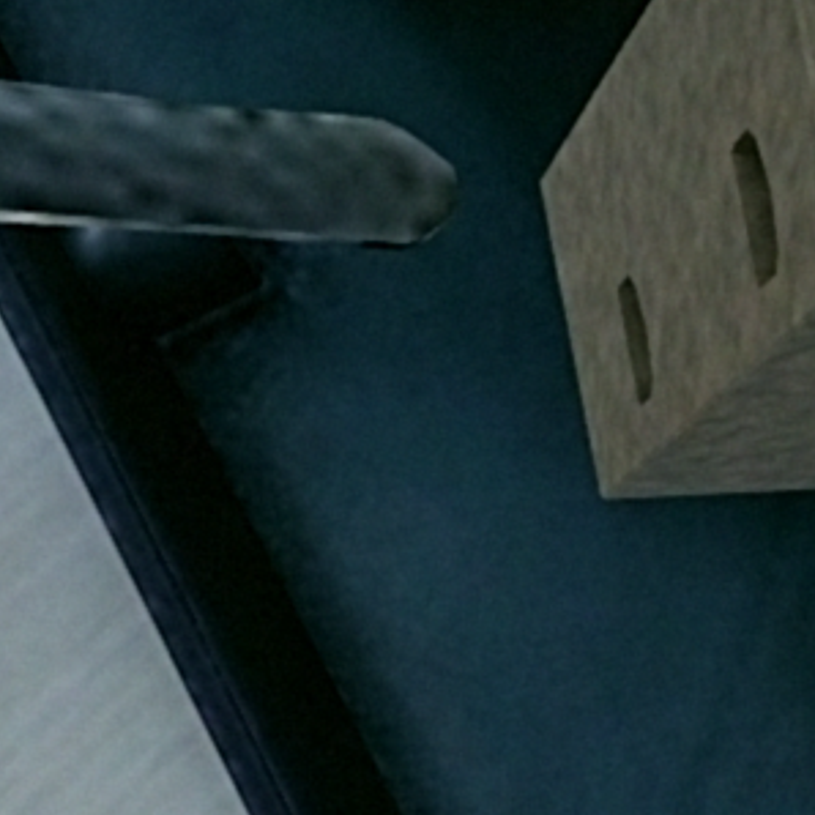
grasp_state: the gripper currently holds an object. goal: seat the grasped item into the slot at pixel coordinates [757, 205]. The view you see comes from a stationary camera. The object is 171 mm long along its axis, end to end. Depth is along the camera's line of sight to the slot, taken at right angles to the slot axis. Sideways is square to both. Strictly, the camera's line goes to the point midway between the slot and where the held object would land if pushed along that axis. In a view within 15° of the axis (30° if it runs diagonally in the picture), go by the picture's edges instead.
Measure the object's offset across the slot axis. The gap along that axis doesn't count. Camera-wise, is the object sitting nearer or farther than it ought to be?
farther
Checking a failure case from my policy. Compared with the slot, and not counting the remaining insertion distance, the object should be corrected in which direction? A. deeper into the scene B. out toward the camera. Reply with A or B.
B
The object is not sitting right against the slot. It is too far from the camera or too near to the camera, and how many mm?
Too far from the camera, by 10.1 mm.
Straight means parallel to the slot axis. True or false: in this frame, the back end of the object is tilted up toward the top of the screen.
True
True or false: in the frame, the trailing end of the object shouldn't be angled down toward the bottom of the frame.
False
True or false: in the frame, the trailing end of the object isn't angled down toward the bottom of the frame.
True
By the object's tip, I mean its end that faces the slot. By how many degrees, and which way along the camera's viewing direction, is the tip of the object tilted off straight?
4° away from the camera
